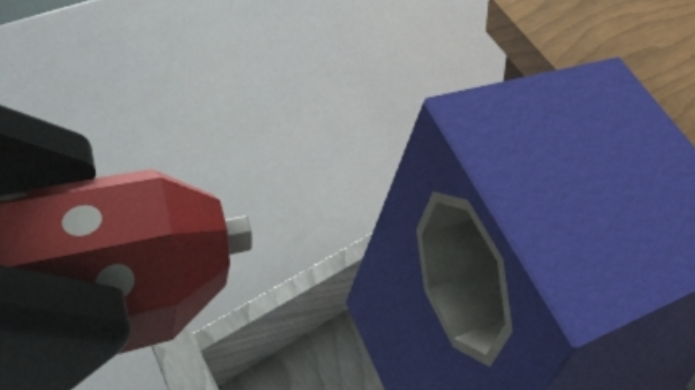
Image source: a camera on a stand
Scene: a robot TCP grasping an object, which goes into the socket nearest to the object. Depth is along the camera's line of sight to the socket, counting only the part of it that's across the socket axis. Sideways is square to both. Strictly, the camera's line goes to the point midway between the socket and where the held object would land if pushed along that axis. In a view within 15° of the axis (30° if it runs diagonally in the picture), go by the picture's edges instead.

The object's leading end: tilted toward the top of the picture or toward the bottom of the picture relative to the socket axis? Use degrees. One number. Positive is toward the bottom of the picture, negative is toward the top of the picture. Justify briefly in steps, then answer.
Leading end at (248, 233)
20 mm back along its center line: (98, 264)
If it were straight, that would be at (101, 274)
The difference has a component of 11.3 px toward the top of the picture
At about 7.58 px/mm, that's 11.3 / 7.58 = 1.5 mm
Its back end leans asin(1.5 / 20) = 4° that way, so its leading end points toward the bottom of the picture
Answer: +4

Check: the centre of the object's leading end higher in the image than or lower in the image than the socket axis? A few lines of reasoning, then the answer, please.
Leading end at (248, 233), socket at (460, 276)
Gap along the axis ≈ 30.4 mm
Pushed straight in, it lands at (424, 182)
Its miss has a component of 99.8 px toward the top of the picture
Scale that way ≈ 6.24 px/mm
Offset = 99.8 / 6.24 = 16.0 mm
Answer: Higher

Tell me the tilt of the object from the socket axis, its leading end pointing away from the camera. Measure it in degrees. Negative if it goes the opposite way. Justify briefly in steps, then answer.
Leading end at (248, 233)
20 mm back along its center line: (98, 264)
If it were straight, that would be at (101, 274)
The difference has a component of 1.6 px further from the camera
At about 1.23 px/mm, that's 1.6 / 1.23 = 1.3 mm
Its back end leans asin(1.3 / 20) = 4° that way, so its leading end points nearer to the camera
Answer: -4

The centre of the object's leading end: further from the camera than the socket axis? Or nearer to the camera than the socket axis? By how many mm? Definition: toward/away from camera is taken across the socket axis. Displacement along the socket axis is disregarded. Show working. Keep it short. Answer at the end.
Leading end at (248, 233), socket at (460, 276)
Gap along the axis ≈ 30.4 mm
Pushed straight in, it lands at (424, 182)
Its miss has a component of 9.1 px further from the camera
Scale that way ≈ 2.87 px/mm
Offset = 9.1 / 2.87 = 3.2 mm
Answer: 3.2 mm further
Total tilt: 6 degrees
